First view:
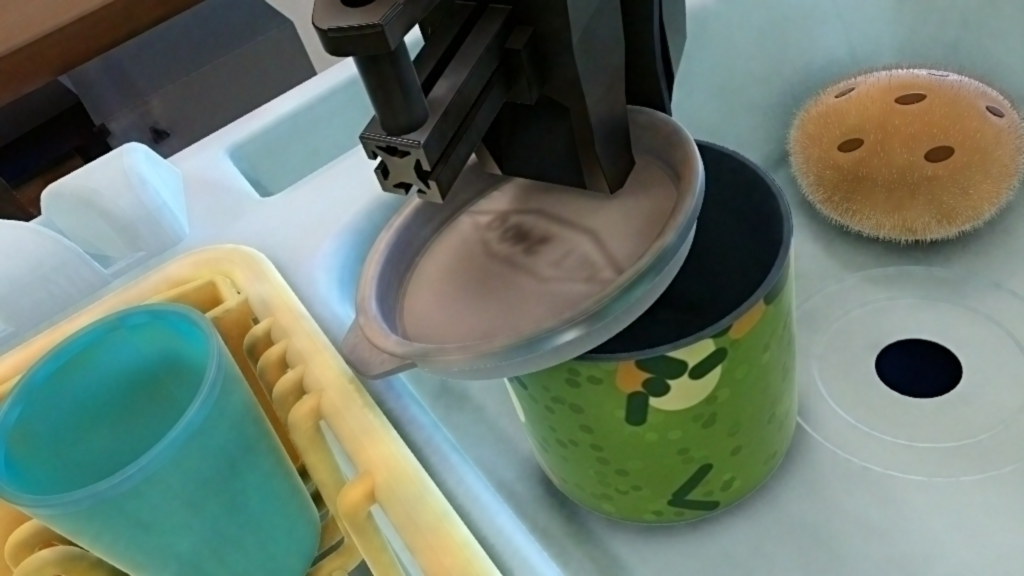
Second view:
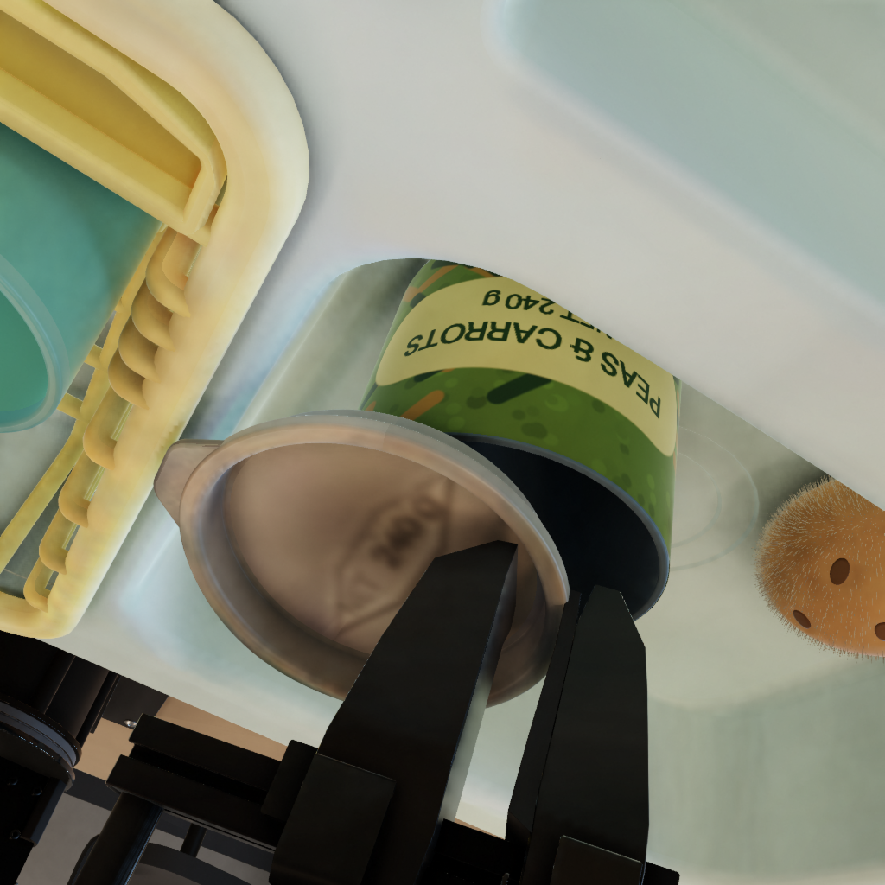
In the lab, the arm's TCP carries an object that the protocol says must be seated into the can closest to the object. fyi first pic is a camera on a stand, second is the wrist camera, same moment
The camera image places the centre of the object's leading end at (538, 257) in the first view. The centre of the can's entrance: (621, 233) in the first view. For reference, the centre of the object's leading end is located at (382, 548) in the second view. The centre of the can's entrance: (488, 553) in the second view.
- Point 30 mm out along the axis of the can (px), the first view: (593, 104)
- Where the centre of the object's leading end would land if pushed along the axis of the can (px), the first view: (548, 289)
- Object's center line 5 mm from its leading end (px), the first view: (527, 236)
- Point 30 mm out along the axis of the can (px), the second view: (452, 709)
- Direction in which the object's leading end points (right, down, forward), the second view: [0.23, -0.59, 0.78]
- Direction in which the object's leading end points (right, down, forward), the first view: [0.42, 0.70, 0.58]
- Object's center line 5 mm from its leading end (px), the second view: (374, 569)
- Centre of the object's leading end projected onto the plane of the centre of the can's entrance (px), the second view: (395, 509)

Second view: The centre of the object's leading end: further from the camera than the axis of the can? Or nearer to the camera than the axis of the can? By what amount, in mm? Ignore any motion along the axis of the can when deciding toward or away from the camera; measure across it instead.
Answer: 5.4 mm nearer

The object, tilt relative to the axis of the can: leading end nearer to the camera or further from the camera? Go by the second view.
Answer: Further

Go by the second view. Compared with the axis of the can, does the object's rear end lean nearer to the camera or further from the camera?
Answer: Nearer
